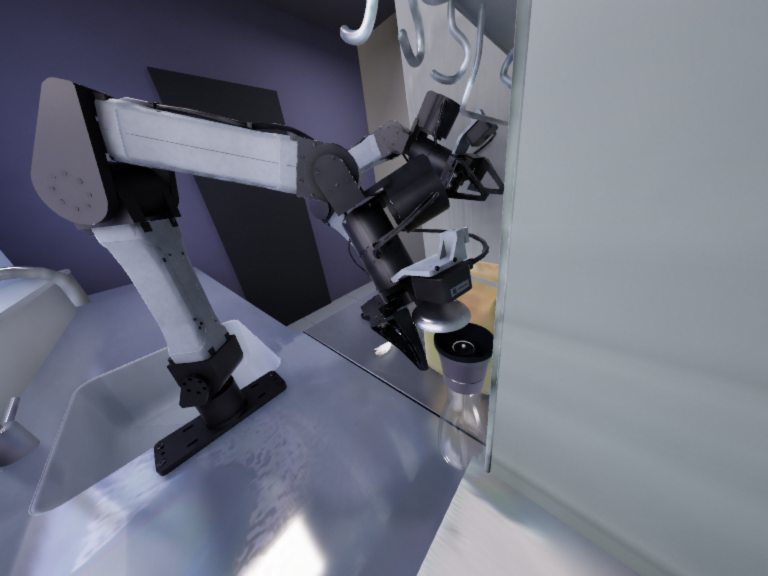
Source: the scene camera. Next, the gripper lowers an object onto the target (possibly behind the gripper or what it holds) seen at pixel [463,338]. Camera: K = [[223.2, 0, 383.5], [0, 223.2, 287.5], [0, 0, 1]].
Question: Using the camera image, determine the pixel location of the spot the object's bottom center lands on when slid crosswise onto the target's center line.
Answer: [463, 324]
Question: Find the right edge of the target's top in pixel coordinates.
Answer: [496, 339]
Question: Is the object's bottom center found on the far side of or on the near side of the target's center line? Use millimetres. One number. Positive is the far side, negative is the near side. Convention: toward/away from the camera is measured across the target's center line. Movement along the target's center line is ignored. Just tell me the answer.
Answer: +15.6
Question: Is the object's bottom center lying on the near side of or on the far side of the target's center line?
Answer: far side
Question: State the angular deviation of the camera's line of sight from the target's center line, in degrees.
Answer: 53°
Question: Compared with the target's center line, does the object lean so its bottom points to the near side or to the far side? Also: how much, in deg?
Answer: far side, 1°
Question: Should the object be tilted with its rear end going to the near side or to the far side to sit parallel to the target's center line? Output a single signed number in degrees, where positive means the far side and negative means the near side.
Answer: +1
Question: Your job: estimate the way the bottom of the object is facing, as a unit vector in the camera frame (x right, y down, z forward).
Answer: [0.16, 0.90, 0.41]
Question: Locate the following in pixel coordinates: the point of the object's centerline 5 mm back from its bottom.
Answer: [440, 311]
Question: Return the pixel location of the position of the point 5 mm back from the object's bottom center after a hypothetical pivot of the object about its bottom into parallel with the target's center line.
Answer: [440, 311]
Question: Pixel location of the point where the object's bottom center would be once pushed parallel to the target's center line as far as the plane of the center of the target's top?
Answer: [440, 328]
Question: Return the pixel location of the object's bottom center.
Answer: [440, 315]
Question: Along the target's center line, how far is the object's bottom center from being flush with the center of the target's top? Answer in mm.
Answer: 17.6 mm
